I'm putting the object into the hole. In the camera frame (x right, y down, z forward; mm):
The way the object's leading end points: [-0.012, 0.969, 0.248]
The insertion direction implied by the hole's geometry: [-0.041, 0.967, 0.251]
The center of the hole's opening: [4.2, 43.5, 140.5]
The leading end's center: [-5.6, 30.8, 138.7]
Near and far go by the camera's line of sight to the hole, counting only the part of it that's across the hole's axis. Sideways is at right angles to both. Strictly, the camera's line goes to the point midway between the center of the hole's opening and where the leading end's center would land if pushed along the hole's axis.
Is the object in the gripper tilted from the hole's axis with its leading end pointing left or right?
Right

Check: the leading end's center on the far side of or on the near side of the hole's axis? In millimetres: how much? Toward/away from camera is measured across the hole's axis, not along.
1.3 mm to the far side

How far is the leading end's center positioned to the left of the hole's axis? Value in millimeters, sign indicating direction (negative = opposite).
+10.3
